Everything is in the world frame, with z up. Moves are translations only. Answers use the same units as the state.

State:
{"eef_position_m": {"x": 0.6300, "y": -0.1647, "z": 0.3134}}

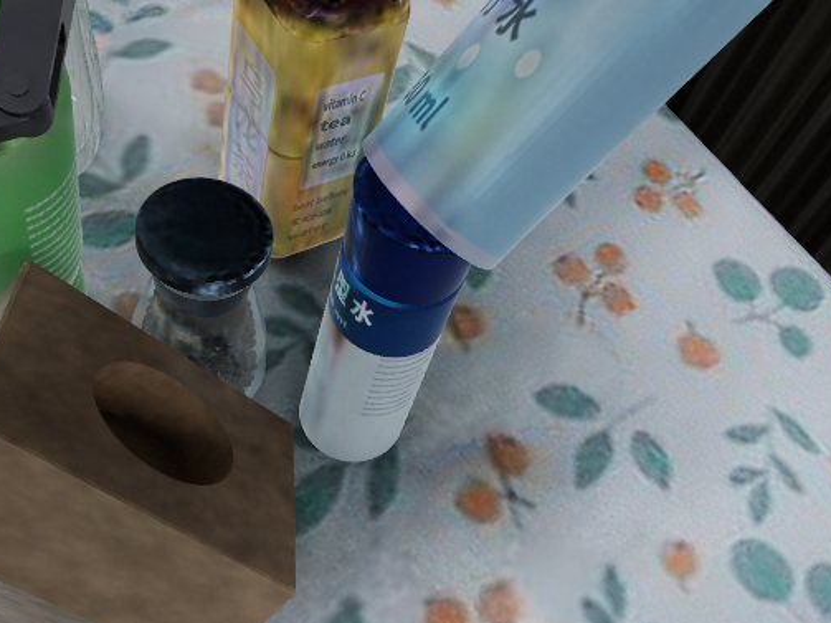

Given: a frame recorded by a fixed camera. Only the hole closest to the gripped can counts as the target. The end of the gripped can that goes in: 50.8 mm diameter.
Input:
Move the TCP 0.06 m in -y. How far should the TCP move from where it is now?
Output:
{"x": 0.0000, "y": -0.0600, "z": 0.0000}
